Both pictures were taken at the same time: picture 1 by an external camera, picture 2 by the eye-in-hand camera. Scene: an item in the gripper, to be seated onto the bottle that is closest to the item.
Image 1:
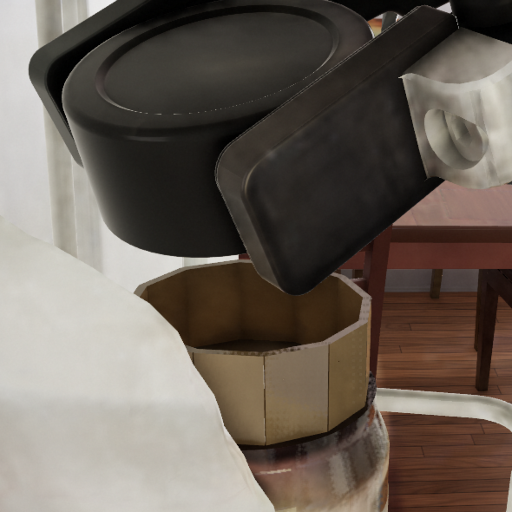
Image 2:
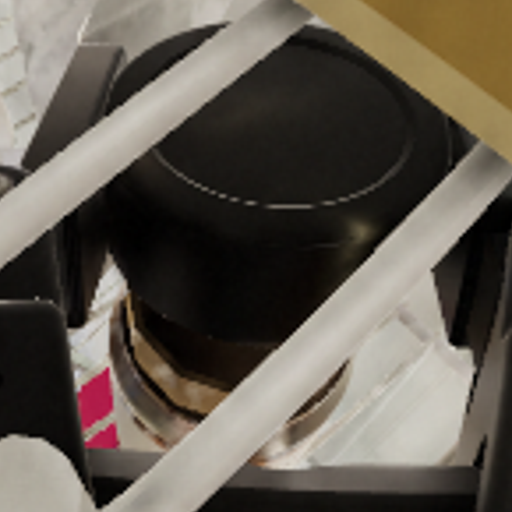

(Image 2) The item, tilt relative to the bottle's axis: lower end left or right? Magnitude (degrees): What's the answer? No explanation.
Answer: right, 6°

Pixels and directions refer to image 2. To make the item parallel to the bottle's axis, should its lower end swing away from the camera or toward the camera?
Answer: away

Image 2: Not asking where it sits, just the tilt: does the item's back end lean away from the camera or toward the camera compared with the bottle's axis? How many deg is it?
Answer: away, 16°
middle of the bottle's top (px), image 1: (250, 301)
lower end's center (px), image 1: (247, 173)
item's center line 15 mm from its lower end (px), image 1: (224, 80)
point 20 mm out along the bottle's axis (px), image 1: (249, 178)
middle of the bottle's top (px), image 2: (247, 280)
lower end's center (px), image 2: (266, 218)
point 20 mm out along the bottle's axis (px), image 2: (262, 220)
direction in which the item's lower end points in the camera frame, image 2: [-0.03, 0.77, 0.63]
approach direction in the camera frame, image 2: [-0.08, 0.55, 0.83]
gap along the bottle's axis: 2.06 cm
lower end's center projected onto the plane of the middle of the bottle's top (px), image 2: (251, 280)
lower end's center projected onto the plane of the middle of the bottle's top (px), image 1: (248, 300)

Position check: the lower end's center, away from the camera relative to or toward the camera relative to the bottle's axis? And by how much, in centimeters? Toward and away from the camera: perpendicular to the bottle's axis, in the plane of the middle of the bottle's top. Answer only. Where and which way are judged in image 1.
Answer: away, 0.04 cm
